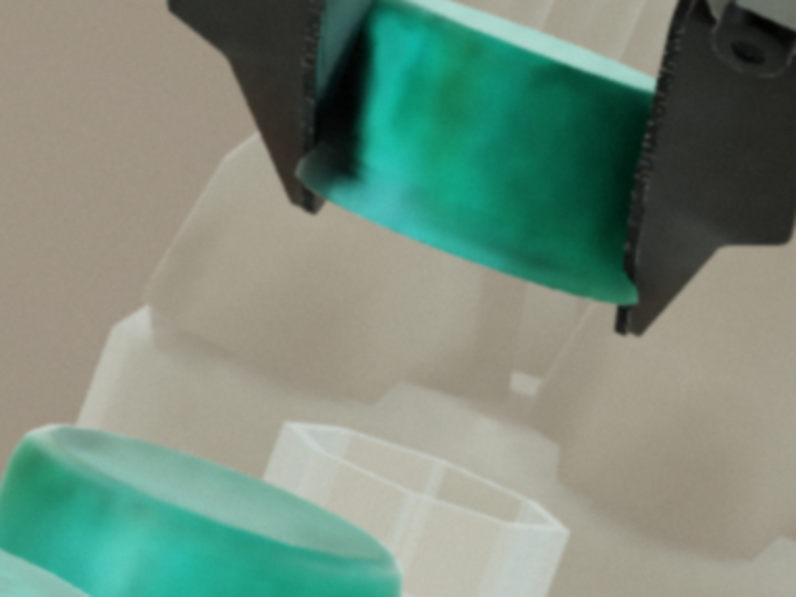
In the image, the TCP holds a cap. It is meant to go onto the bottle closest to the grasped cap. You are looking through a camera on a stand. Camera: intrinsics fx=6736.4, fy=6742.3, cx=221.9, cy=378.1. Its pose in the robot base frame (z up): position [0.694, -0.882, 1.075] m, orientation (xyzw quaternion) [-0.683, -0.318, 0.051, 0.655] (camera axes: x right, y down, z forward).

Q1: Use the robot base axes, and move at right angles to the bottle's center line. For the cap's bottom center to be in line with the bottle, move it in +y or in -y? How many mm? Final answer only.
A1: 2 mm -y
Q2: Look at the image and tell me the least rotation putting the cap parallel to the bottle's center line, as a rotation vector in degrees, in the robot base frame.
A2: [0, 0, 0]
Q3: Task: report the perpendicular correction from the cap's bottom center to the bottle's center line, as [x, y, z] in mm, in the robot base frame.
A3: [5.3, -1.7, 0.0]
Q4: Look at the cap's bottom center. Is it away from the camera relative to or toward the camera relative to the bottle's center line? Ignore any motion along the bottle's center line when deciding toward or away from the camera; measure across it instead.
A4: away
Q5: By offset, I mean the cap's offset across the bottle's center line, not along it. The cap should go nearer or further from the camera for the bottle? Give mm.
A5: Nearer, 4 mm.
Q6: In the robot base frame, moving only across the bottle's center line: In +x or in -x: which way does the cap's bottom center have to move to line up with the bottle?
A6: +x
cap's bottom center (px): [466, 241]
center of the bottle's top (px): [427, 476]
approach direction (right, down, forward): [-0.35, 0.93, 0.14]
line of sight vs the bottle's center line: 82°
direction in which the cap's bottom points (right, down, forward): [-0.34, 0.93, 0.13]
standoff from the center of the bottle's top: 19 mm
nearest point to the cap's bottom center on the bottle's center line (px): [508, 262]
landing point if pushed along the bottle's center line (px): [385, 453]
